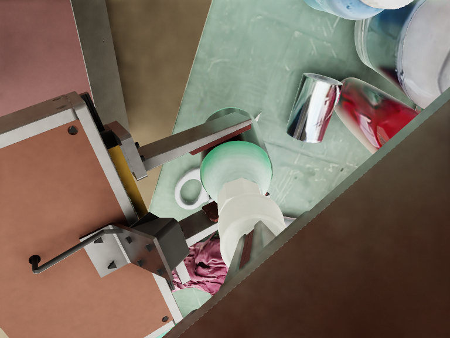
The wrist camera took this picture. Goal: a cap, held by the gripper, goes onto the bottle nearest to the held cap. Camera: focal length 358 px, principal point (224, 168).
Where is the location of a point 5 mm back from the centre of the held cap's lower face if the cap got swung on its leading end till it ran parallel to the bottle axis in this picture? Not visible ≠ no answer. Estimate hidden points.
(251, 229)

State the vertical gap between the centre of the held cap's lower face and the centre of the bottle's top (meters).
0.016

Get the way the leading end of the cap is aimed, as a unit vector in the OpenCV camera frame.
[-0.02, -0.24, 0.97]

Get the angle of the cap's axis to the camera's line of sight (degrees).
23

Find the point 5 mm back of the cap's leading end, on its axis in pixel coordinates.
(251, 227)

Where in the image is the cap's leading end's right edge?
(282, 217)

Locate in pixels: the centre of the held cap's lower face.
(250, 222)

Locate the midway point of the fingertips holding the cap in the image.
(268, 250)

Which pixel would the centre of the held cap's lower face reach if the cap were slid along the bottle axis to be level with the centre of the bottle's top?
(247, 204)

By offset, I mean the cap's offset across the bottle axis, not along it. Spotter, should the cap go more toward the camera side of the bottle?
No

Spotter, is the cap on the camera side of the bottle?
Yes

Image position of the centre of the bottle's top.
(242, 214)

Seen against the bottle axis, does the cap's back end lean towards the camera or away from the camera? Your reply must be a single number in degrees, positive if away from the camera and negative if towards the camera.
-13

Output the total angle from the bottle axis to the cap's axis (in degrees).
13
